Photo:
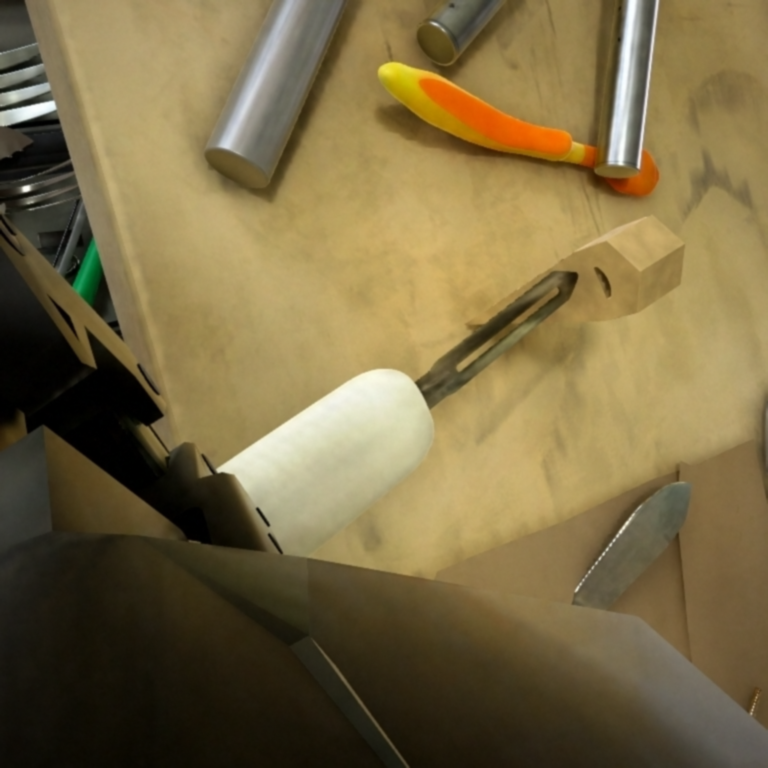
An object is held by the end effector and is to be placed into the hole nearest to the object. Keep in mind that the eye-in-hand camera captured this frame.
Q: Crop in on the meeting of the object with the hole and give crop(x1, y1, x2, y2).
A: crop(500, 190, 650, 340)
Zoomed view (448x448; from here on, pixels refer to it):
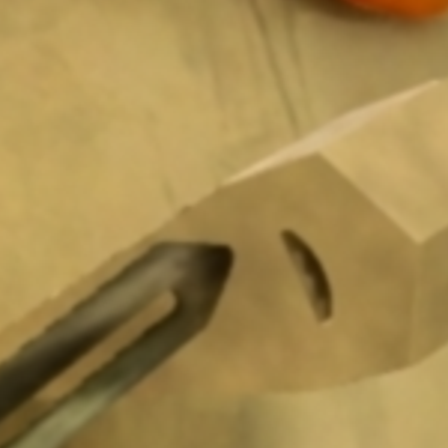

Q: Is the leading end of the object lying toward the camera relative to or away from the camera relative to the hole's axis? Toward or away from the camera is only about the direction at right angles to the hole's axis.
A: away

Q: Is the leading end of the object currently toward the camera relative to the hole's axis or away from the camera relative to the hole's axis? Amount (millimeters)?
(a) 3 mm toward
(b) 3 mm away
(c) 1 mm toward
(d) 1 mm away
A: d

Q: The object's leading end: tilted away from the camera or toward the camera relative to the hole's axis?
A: toward

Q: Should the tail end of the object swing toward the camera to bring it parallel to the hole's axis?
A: yes

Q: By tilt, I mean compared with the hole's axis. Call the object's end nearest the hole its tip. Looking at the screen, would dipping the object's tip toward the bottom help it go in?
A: Yes

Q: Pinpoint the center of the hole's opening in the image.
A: (312, 275)

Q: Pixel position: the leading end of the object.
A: (230, 251)

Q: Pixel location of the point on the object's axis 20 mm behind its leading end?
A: (102, 346)

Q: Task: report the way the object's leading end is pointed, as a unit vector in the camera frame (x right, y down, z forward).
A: [0.73, -0.52, 0.45]

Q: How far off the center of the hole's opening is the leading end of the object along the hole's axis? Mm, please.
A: 7 mm
